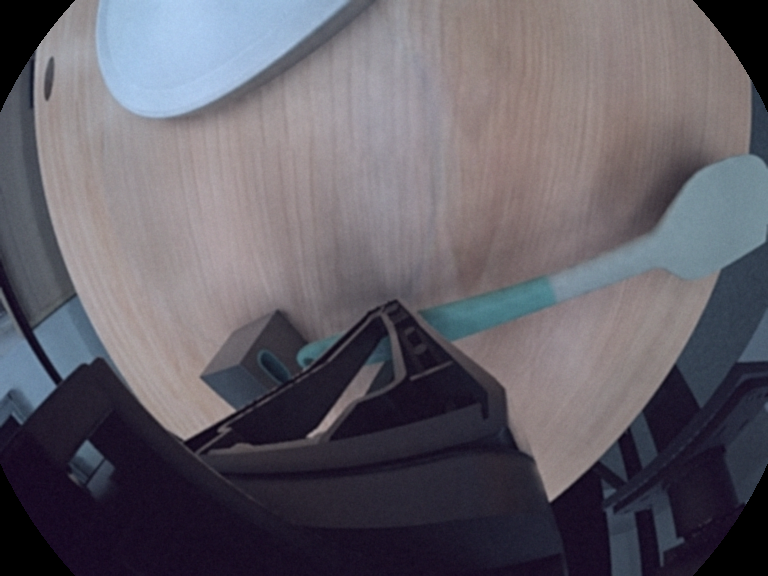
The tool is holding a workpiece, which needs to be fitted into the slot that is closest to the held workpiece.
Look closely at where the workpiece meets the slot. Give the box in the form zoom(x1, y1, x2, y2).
zoom(200, 270, 400, 470)
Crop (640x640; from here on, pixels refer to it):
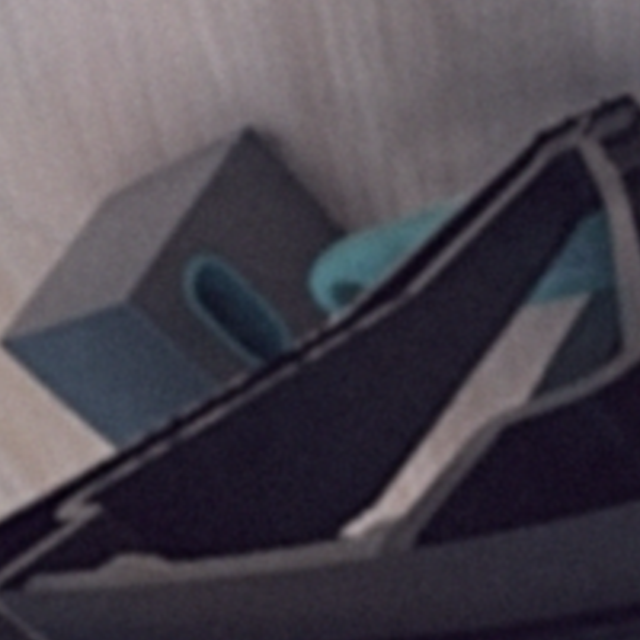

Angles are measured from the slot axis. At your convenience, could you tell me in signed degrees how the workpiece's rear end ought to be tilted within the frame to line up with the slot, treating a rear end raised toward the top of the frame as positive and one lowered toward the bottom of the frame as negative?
+2°

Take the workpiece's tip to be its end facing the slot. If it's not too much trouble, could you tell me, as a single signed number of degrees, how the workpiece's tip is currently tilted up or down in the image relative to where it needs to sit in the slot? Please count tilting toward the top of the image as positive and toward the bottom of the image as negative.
+2°

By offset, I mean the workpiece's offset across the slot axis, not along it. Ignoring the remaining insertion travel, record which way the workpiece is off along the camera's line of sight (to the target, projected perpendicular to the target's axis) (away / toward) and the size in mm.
Away, 8 mm

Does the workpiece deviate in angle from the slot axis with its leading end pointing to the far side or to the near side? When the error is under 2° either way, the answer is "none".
none
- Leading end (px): [325, 295]
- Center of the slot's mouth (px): [239, 314]
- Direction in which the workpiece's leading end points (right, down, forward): [-0.83, 0.32, 0.45]
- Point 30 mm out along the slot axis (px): [389, 271]
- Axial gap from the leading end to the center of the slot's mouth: 9 mm
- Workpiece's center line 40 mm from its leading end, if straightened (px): [558, 225]
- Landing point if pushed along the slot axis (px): [283, 307]
